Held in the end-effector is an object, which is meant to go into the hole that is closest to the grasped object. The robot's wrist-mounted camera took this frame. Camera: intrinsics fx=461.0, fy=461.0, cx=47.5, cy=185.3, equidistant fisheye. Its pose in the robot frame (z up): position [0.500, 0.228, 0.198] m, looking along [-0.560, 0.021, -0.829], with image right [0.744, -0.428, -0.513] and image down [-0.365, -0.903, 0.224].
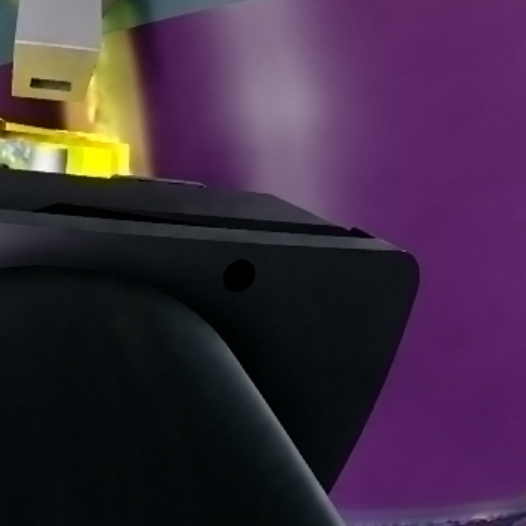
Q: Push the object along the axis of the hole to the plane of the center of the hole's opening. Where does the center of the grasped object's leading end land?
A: (52, 90)

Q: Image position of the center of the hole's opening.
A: (51, 84)

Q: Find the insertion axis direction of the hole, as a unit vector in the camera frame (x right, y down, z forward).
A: [0.06, -0.95, 0.32]

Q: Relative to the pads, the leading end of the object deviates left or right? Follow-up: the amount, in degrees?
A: Left, 0.1 degrees

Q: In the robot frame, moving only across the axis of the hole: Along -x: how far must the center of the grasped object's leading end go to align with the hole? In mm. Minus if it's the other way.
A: -2.3

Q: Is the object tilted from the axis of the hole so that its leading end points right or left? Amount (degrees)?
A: Right, 1.4 degrees

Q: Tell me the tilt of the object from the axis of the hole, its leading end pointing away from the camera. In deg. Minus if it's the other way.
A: -6.6

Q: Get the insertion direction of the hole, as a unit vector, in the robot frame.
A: [0.21, 0.84, -0.50]

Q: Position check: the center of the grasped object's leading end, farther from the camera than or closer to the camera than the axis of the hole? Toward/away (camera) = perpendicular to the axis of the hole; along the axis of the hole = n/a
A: Farther

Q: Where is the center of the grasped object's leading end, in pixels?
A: (49, 149)

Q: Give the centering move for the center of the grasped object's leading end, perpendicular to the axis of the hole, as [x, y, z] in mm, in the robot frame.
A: [2.3, 1.3, 3.1]

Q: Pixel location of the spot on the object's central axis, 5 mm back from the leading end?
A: (48, 163)

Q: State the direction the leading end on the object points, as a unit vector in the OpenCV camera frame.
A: [0.08, -0.97, 0.21]

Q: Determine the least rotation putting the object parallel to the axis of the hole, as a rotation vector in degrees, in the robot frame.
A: [-4, 4, 4]
